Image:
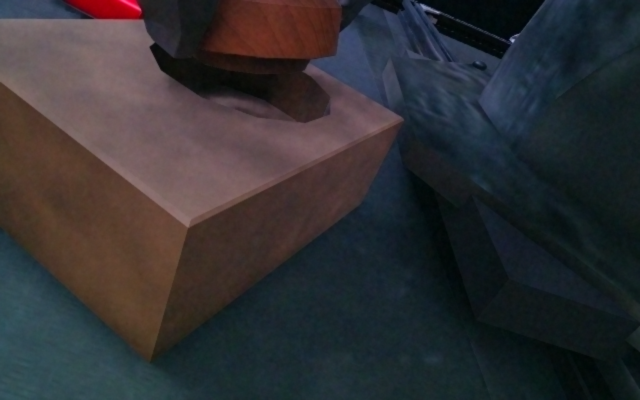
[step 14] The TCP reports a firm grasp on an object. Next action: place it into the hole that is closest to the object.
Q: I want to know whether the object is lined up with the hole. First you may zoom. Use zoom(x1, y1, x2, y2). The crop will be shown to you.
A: zoom(40, 0, 420, 380)
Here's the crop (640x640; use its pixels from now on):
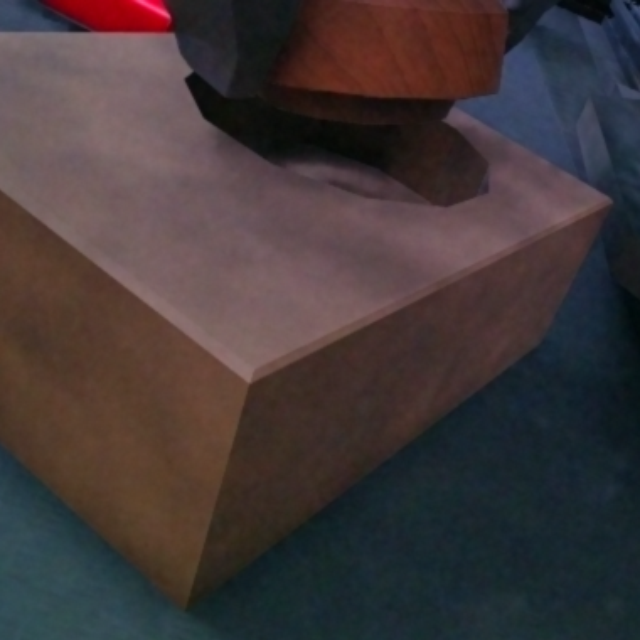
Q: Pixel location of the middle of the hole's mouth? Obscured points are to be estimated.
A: (348, 124)
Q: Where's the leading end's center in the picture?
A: (355, 104)
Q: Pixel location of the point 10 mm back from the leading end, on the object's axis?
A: (359, 35)
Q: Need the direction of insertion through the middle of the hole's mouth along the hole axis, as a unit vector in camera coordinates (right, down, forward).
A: [-0.36, 0.78, 0.51]
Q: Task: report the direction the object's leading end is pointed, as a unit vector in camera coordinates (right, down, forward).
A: [-0.12, 0.89, 0.44]
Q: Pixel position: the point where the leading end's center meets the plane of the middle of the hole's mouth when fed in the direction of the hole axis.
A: (348, 127)
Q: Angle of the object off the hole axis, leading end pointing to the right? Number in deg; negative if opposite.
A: 14
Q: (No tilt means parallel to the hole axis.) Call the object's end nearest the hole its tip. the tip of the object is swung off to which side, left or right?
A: right
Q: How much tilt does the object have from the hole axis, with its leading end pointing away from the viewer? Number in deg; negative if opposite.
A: -8
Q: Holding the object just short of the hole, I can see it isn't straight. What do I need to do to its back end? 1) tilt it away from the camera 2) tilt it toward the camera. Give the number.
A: 2
